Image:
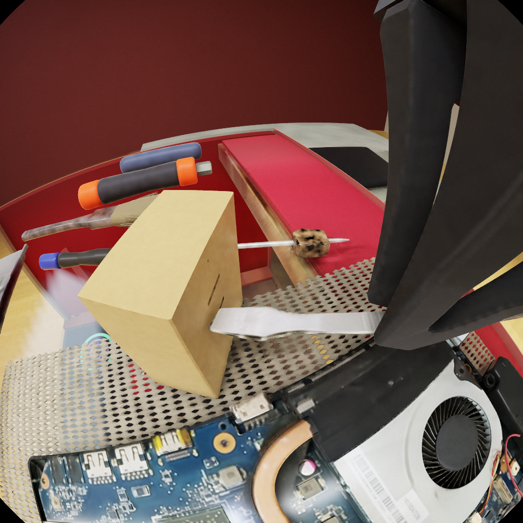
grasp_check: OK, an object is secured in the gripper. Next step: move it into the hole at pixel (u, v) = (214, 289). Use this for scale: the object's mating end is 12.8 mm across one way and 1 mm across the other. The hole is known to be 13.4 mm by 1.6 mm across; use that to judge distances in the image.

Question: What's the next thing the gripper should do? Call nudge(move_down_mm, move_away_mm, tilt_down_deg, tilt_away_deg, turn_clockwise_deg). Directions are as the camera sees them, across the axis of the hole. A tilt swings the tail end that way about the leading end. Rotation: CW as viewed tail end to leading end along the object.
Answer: nudge(-9.7, 1.6, 6, 5, -12)
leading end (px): [212, 319]
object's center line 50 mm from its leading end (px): [374, 321]
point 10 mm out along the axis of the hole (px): [243, 293]
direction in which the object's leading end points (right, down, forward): [-0.98, 0.01, 0.18]
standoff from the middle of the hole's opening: 1.3 mm
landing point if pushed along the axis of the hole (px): [208, 318]
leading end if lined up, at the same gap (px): [217, 289]
